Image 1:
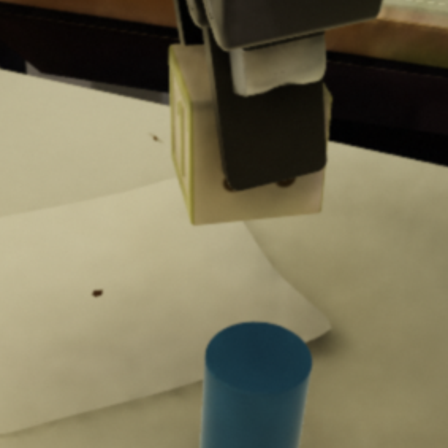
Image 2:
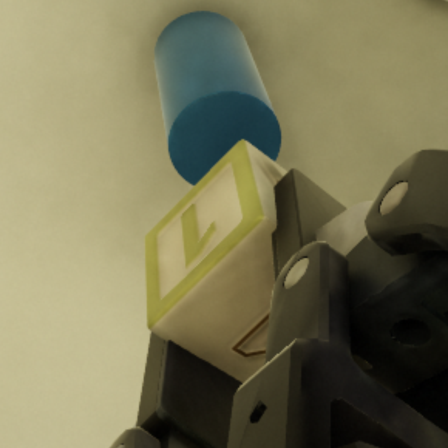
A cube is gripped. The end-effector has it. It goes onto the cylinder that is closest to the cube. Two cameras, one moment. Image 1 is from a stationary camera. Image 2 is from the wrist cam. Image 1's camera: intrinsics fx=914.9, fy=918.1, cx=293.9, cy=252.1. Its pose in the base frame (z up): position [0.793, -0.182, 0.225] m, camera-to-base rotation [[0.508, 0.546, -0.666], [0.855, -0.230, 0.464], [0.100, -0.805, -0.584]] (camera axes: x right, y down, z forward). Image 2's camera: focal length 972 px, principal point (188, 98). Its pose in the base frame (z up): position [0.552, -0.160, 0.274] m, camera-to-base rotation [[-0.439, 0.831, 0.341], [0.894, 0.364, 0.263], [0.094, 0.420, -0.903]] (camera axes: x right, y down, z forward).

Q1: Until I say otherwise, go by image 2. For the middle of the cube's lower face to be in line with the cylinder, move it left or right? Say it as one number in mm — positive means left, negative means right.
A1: -0.1
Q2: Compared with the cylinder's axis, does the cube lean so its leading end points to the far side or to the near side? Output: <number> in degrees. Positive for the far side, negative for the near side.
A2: 0.9
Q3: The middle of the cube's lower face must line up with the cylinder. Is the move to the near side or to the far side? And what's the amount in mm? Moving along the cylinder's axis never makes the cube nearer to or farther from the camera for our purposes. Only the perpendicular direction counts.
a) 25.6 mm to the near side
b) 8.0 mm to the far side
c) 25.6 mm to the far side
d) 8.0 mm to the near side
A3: b
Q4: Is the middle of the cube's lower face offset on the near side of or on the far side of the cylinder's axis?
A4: Near side
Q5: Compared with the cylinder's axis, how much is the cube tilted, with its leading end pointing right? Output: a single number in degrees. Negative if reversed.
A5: 1.1
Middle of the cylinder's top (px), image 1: (259, 355)
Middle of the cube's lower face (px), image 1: (244, 186)
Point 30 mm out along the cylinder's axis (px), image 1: (268, 265)
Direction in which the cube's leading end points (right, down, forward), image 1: [-0.08, 0.80, 0.60]
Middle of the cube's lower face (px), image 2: (248, 228)
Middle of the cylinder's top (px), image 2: (225, 143)
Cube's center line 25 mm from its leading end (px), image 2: (266, 303)
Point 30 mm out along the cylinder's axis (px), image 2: (242, 206)
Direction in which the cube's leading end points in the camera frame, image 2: [-0.07, -0.41, 0.91]
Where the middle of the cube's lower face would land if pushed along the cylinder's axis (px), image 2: (217, 116)
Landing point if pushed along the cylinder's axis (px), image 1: (231, 347)
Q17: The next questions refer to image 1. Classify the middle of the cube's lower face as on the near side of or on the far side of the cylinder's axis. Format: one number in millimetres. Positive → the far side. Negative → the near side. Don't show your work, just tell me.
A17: 2.3
